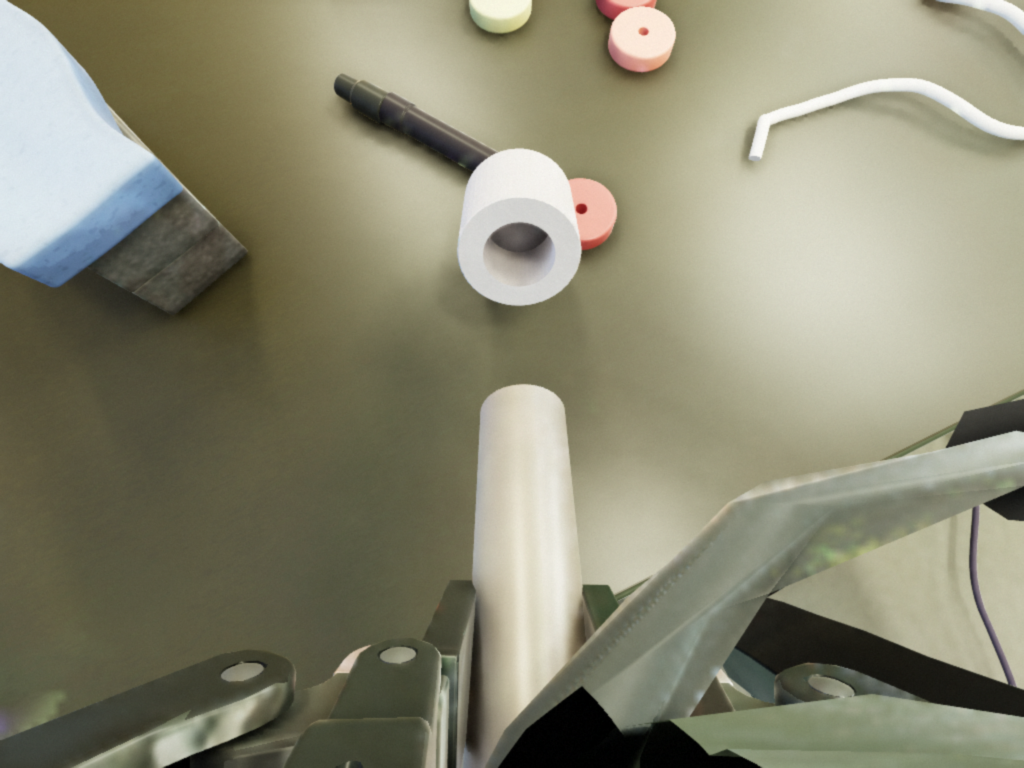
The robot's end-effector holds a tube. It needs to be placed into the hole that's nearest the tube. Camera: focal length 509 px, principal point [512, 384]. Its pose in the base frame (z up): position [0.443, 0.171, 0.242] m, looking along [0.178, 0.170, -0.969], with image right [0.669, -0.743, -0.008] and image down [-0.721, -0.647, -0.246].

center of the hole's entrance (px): [519, 256]
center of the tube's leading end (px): [522, 413]
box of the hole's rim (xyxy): [482, 222, 555, 286]
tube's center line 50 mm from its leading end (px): [526, 583]
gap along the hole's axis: 71 mm
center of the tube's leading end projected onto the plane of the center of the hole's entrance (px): [519, 276]
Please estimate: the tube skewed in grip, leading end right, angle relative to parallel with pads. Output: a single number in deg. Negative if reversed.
-2
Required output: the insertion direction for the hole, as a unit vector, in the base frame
[0.64, 0.58, -0.51]
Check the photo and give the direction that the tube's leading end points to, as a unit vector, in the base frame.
[0.64, 0.59, -0.49]
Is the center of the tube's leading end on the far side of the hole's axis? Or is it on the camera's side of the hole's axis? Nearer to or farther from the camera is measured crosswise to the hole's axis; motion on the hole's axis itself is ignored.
far side
